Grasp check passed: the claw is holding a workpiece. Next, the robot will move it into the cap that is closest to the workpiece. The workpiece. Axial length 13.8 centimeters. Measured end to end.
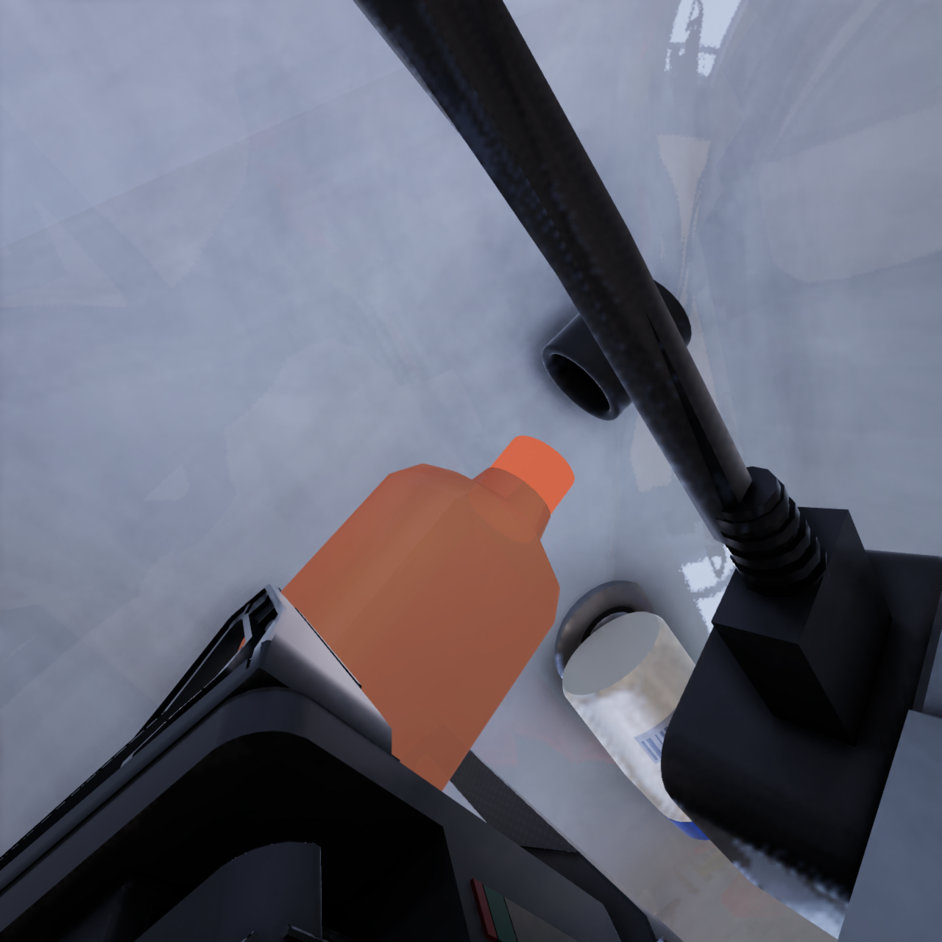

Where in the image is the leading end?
[542, 462]
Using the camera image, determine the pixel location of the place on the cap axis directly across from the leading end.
[523, 439]
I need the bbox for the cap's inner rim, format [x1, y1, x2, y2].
[547, 355, 608, 415]
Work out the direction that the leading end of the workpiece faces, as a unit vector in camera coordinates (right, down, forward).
[0.60, -0.72, 0.35]
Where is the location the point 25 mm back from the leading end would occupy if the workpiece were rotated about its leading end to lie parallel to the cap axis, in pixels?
[485, 519]
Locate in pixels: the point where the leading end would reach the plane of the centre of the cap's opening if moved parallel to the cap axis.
[594, 409]
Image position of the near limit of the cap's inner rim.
[587, 374]
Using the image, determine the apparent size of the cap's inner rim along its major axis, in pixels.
81
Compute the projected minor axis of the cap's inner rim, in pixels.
28
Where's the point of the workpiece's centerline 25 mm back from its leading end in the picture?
[494, 523]
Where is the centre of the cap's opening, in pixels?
[577, 385]
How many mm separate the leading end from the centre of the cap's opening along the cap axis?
23.6 mm
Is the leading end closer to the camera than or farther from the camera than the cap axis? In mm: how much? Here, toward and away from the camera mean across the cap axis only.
4.1 mm farther
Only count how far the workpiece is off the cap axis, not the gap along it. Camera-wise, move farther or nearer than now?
Nearer
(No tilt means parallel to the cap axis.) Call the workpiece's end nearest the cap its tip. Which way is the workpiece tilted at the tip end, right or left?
Left
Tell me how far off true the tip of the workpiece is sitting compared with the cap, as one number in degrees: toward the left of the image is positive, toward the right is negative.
5.6°
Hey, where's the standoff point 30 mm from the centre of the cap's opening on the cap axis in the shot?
[508, 454]
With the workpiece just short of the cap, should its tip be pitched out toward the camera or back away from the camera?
Out toward the camera
